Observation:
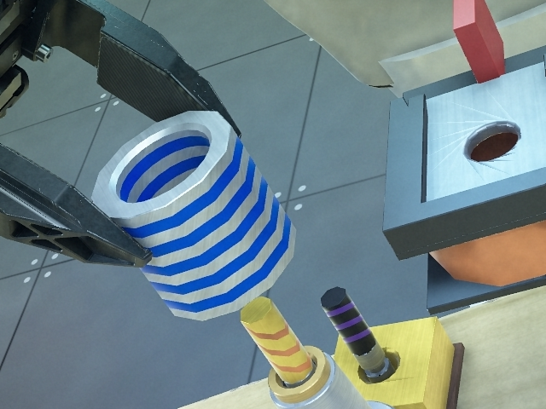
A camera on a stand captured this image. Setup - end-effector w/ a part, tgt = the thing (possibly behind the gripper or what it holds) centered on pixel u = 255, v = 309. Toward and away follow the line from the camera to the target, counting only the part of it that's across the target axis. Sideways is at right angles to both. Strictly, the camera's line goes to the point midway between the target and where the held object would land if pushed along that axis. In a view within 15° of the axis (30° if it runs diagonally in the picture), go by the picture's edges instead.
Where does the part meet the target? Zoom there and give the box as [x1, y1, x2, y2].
[120, 180, 340, 400]
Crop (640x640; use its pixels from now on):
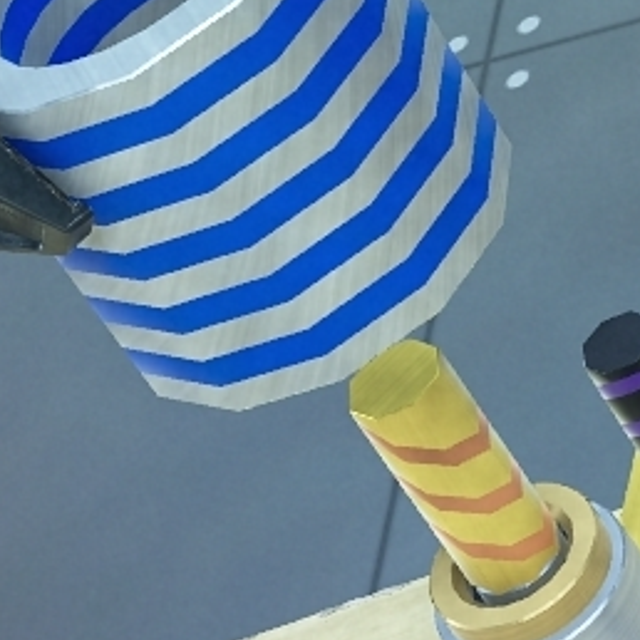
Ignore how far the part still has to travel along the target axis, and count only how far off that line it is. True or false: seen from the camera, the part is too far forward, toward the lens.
True
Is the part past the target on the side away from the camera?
No
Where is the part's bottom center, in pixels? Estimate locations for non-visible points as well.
(317, 246)
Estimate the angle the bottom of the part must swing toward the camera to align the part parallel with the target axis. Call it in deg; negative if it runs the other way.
-0.9
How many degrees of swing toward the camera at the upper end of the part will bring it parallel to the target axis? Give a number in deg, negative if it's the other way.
0.9
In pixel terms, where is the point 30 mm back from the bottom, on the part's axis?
(182, 47)
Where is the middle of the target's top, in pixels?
(392, 377)
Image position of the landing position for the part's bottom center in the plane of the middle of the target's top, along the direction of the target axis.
(414, 387)
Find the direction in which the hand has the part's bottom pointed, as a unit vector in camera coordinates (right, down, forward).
[0.45, 0.71, 0.54]
